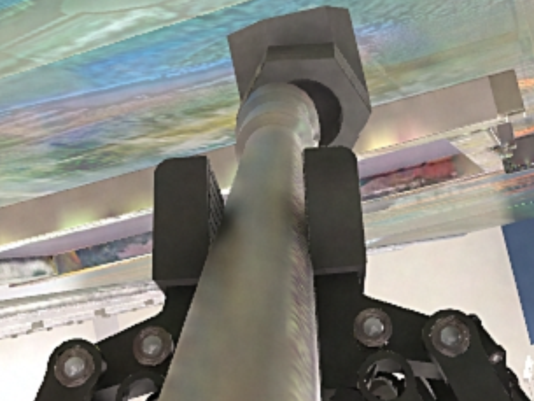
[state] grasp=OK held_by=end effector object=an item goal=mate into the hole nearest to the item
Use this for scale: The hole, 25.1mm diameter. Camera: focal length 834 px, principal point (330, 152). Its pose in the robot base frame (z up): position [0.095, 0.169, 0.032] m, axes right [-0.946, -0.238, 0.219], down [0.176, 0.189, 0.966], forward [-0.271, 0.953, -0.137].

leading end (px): (279, 119)
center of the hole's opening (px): (303, 117)
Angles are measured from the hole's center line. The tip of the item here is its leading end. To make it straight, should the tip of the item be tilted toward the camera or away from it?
The tip should be tilted 10° toward the camera.
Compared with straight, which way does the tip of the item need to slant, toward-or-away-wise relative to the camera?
Toward the camera
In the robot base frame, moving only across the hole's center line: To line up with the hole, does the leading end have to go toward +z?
yes
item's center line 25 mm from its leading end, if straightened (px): (275, 147)
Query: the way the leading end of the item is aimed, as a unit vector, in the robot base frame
[-0.26, 0.91, -0.32]
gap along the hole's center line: 5.5 mm
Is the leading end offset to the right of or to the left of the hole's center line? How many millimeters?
left, 7.6 mm
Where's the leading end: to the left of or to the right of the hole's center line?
left
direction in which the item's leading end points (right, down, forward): [-0.04, -0.19, 0.98]
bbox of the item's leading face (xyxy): [241, 81, 317, 157]
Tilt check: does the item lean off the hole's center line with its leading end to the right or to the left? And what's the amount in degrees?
left, 1 degree
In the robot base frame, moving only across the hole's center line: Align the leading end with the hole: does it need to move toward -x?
yes
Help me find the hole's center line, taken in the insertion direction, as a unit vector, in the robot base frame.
[-0.31, 0.83, -0.47]
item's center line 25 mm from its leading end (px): (277, 132)
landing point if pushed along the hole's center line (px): (280, 114)
